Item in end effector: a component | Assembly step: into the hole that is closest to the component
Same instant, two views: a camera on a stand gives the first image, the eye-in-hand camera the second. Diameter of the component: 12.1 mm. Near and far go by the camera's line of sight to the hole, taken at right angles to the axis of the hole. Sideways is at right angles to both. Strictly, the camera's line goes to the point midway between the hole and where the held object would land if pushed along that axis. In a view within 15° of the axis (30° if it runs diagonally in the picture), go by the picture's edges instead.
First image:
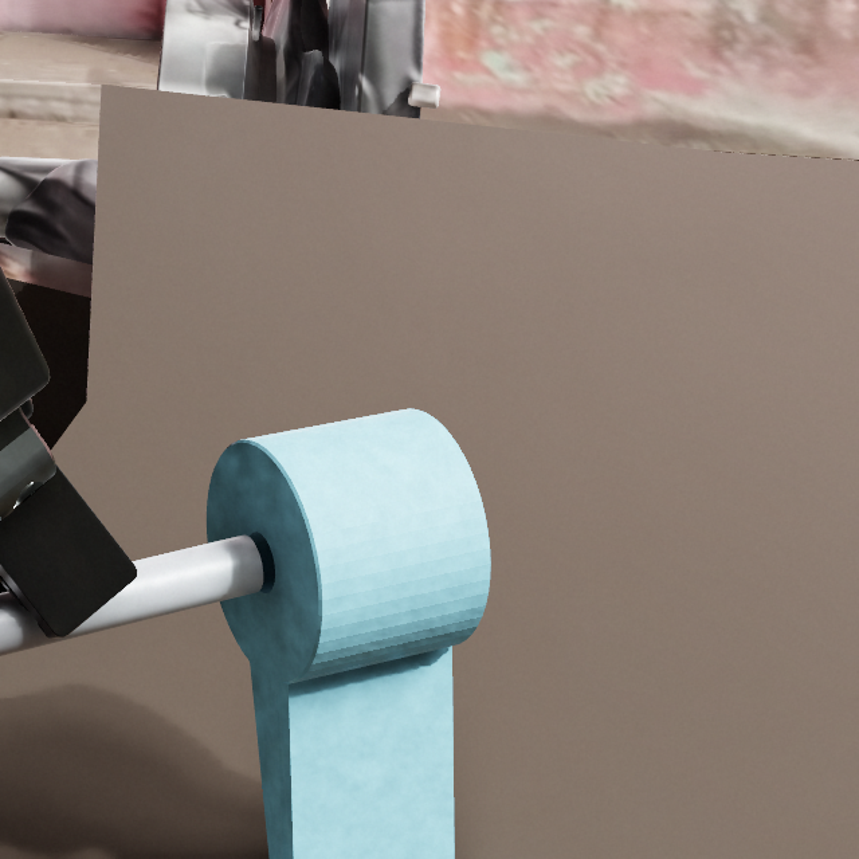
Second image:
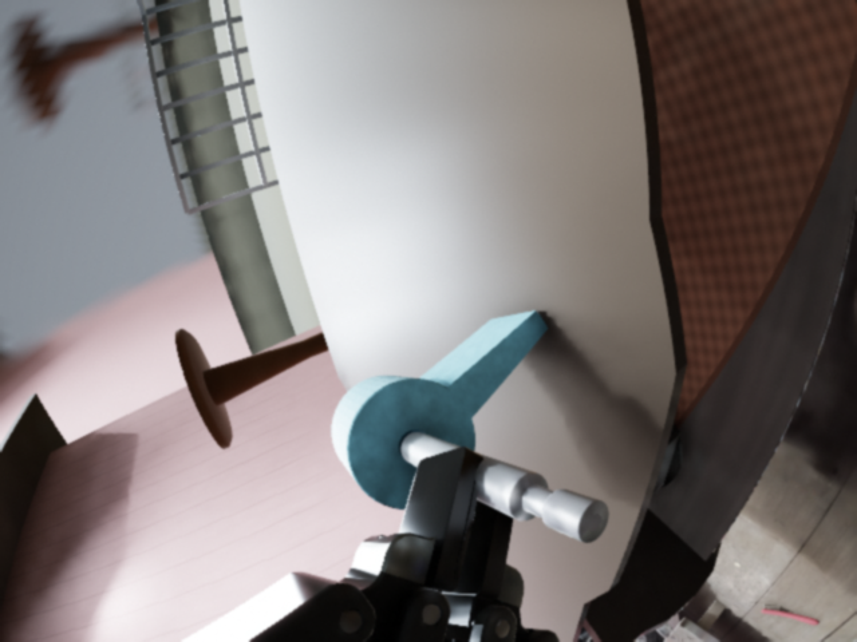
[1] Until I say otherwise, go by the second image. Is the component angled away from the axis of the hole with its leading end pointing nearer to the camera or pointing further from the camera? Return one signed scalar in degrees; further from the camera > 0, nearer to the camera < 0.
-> -4

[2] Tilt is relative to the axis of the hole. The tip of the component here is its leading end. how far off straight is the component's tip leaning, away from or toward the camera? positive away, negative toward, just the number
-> -4°

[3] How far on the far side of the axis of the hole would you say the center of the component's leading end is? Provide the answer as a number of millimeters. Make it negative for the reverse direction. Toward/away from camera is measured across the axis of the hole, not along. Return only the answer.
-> 0

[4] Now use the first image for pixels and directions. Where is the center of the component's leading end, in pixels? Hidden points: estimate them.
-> (252, 563)

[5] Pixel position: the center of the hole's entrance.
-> (260, 562)

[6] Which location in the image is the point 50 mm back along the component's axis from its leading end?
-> (23, 619)

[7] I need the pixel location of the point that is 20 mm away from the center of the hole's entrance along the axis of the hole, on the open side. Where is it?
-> (173, 581)

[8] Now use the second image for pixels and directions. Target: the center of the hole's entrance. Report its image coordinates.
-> (415, 446)

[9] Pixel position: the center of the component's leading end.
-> (415, 447)

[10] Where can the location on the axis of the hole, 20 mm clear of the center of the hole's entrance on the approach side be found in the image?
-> (435, 457)

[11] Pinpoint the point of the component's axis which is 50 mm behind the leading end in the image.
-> (492, 482)

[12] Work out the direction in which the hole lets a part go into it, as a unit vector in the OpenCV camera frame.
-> [-0.36, 0.09, 0.93]

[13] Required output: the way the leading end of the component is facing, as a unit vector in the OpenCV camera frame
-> [-0.43, 0.08, 0.90]

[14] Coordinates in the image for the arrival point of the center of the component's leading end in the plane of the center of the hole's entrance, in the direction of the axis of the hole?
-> (413, 446)

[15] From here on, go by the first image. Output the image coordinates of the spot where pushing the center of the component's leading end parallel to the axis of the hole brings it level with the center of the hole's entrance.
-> (261, 561)

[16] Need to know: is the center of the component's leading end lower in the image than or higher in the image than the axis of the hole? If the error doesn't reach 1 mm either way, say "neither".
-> neither
